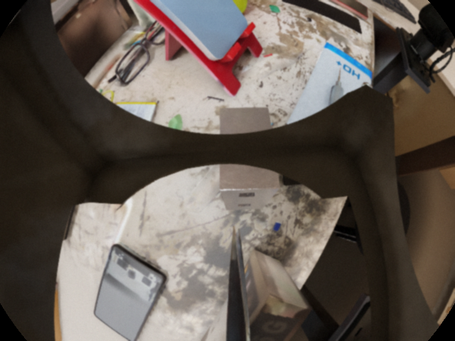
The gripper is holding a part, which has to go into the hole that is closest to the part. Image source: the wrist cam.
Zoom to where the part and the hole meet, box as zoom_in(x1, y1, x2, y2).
zoom_in(180, 170, 290, 280)
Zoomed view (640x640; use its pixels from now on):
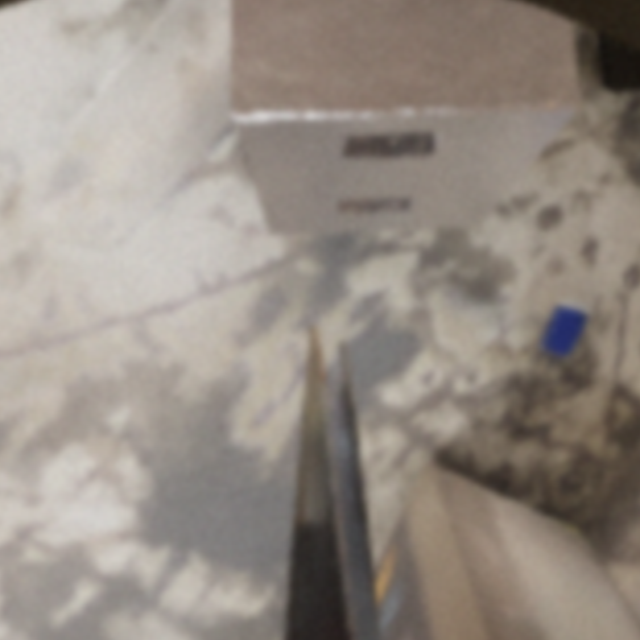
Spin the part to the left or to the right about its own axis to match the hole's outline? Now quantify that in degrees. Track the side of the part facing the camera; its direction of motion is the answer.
right, 22°
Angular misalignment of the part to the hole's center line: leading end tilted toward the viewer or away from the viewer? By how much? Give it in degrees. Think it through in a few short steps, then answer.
If it were straight, the part would be seen about 86° from end-on
It's seen about 78° from end-on
Its rear end leans 86 - 78 = 8° toward the viewer, so its leading end points away from the viewer
=> away, 8°
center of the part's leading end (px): [328, 332]
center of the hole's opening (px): [392, 146]
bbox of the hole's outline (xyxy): [344, 133, 443, 158]
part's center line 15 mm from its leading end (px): [332, 491]
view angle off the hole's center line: 76°
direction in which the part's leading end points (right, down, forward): [-0.01, -0.87, 0.50]
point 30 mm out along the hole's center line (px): [403, 458]
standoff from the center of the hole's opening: 17.8 mm
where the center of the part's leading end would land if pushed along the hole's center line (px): [323, 148]
